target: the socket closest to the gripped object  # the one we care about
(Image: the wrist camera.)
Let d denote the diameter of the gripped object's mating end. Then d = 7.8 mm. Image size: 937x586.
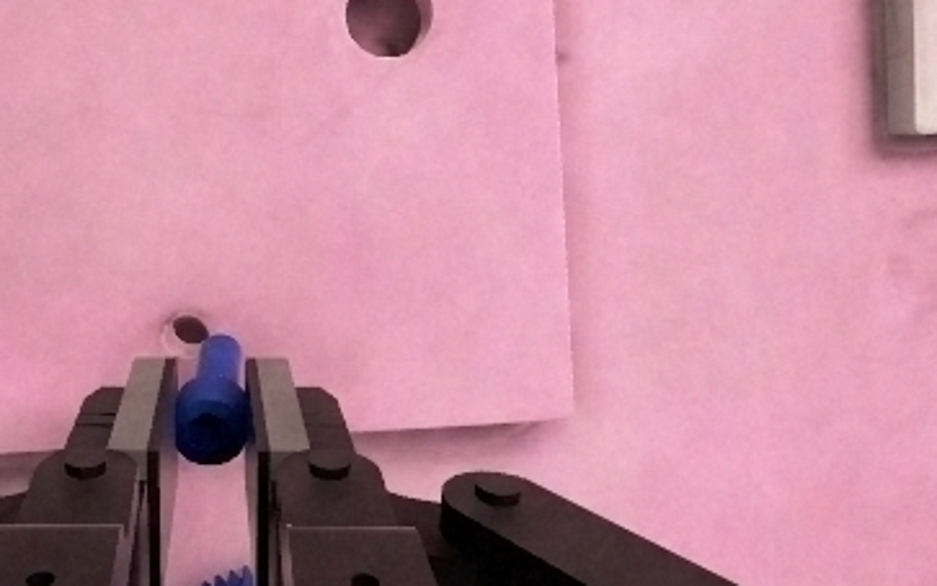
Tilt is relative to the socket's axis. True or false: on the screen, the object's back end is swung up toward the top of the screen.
False

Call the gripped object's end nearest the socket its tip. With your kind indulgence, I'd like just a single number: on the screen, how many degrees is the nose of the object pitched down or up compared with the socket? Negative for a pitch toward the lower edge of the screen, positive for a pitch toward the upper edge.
+14.7°

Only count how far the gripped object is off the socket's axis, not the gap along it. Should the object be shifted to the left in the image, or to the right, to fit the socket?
It should be shifted to the left.

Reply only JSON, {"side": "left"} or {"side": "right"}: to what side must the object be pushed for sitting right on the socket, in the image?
{"side": "left"}
